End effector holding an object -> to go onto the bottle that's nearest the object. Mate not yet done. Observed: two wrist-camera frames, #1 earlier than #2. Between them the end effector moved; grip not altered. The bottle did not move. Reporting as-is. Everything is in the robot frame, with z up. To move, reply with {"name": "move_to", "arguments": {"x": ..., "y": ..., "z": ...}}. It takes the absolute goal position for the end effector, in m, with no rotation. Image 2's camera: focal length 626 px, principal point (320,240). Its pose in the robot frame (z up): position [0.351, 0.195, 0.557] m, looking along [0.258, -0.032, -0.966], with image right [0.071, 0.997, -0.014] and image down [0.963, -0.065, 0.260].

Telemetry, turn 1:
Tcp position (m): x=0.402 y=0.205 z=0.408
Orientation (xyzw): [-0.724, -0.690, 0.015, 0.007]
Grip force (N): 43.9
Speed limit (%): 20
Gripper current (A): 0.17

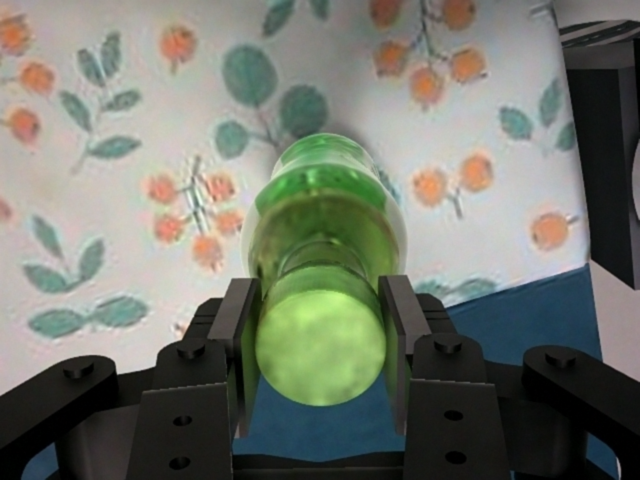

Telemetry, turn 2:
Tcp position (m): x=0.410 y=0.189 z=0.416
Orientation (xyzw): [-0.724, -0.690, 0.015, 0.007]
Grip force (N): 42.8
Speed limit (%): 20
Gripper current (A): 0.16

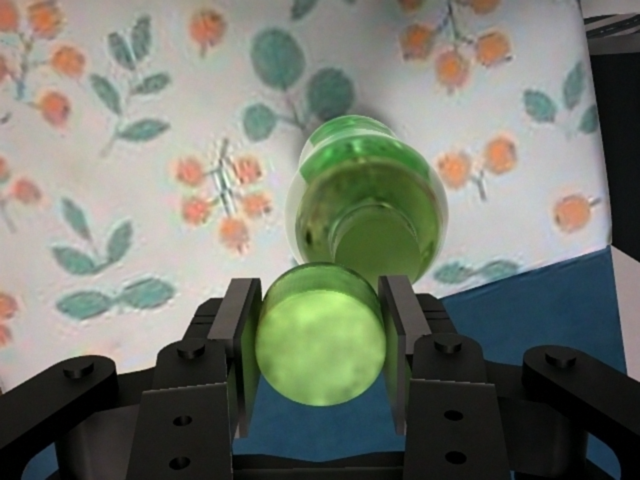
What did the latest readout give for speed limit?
20%
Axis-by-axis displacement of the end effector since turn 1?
x=0.008 y=-0.016 z=0.008
